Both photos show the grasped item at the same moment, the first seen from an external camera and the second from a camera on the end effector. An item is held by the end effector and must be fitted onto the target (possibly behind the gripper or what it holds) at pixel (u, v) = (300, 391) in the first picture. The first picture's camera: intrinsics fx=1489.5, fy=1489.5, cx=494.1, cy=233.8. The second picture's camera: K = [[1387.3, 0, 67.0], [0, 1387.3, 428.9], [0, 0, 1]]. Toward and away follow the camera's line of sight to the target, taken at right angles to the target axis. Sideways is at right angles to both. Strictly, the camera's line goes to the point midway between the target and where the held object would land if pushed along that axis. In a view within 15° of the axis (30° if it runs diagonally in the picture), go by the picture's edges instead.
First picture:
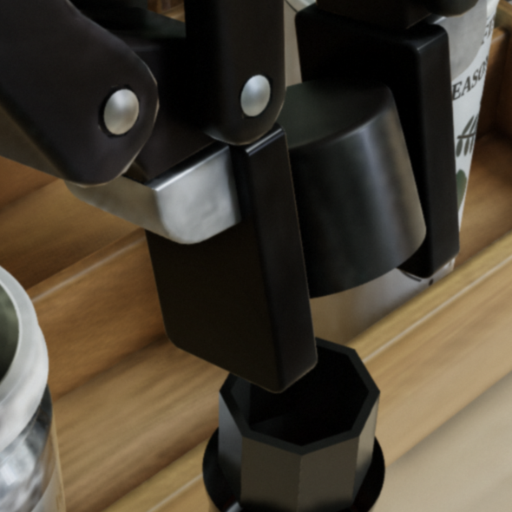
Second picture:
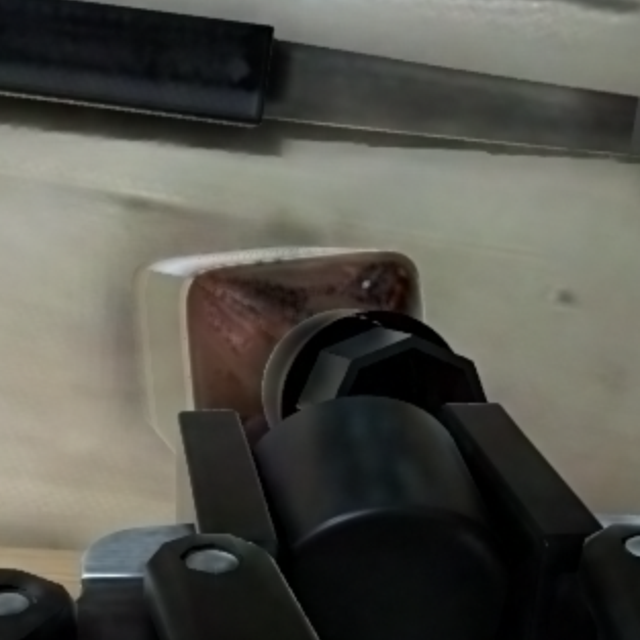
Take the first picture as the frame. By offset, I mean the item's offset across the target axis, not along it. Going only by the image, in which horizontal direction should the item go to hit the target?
Leftward

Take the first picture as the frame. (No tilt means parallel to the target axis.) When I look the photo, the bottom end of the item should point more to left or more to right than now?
left

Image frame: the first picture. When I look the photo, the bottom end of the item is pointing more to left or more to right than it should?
right

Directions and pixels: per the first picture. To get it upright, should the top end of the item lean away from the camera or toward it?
toward

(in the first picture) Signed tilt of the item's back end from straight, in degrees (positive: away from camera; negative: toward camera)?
+20°

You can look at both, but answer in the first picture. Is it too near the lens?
No

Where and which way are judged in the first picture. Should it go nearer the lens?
Yes

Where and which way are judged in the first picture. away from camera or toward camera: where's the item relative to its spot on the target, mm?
away from camera, 12.4 mm
